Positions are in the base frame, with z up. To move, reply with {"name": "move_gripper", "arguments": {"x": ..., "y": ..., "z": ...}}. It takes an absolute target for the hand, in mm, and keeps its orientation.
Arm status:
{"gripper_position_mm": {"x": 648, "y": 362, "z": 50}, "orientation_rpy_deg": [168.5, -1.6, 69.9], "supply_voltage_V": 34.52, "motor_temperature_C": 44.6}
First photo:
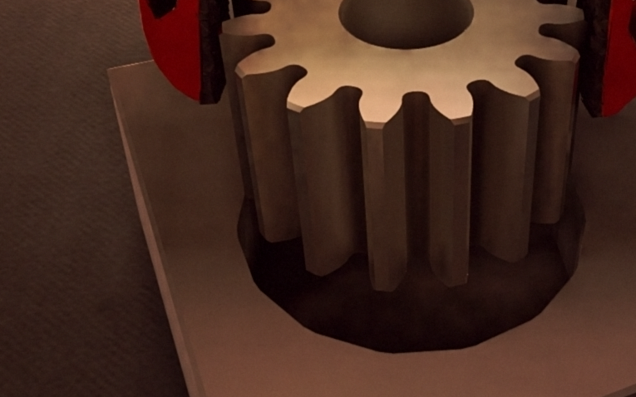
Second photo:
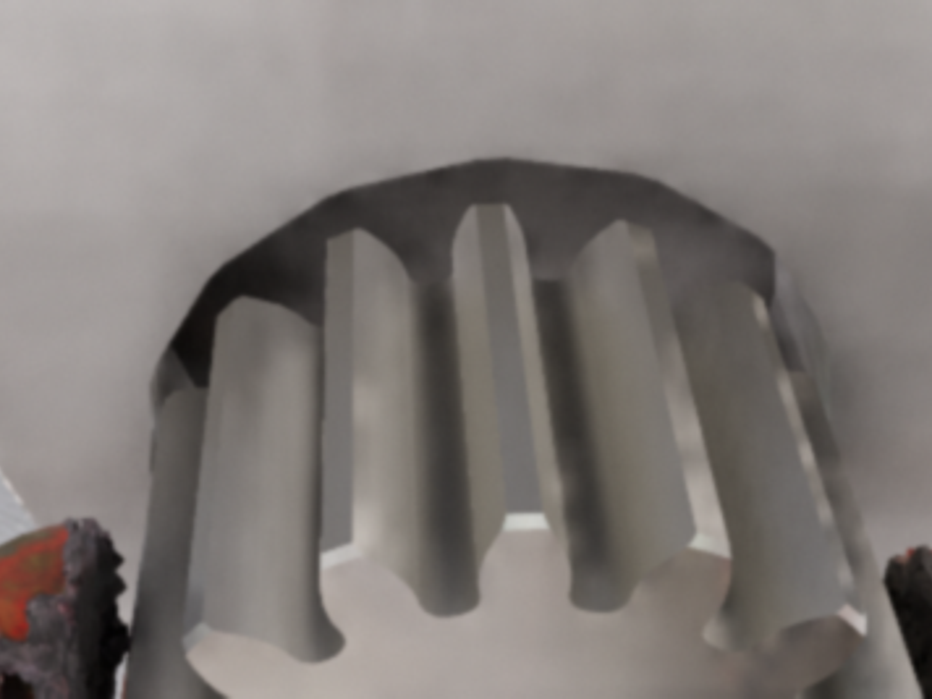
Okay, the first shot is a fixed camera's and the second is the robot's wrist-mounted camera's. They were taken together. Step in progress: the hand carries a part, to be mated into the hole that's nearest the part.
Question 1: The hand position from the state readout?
{"x": 648, "y": 362, "z": 50}
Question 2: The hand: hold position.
{"name": "move_gripper", "arguments": {"x": 648, "y": 362, "z": 50}}
